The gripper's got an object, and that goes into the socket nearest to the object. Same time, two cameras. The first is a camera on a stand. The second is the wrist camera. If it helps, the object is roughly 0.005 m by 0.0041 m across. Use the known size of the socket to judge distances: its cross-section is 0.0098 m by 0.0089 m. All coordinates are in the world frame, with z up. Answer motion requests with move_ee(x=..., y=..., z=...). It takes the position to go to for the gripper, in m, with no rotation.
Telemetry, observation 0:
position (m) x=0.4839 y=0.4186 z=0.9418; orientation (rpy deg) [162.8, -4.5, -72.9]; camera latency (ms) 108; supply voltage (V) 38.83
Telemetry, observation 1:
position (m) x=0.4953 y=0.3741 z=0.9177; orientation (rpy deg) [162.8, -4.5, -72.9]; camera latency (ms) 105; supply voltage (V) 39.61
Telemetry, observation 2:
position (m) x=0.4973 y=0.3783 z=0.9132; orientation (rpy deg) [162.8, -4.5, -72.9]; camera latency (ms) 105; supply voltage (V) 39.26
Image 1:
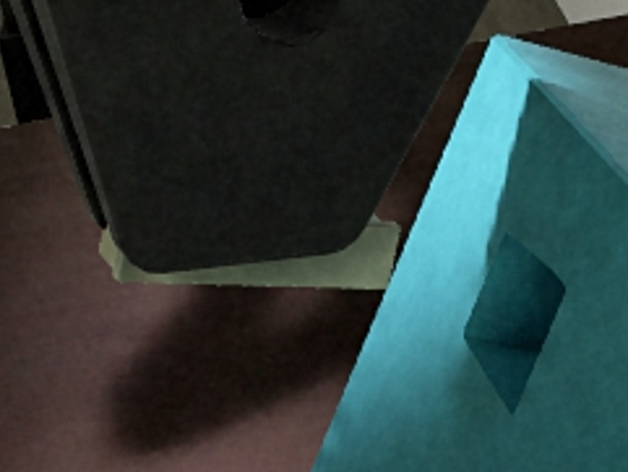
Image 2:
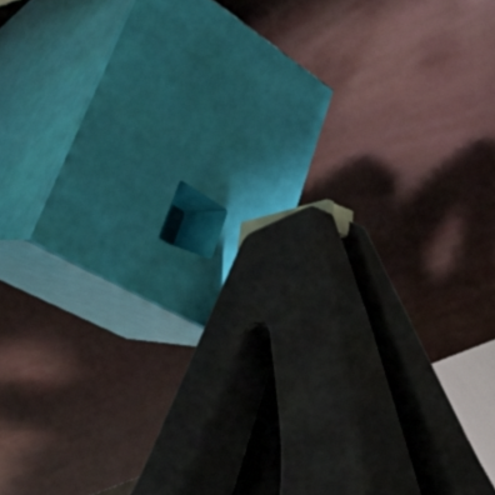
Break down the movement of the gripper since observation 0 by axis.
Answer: x=0.0134 y=-0.0403 z=-0.0286
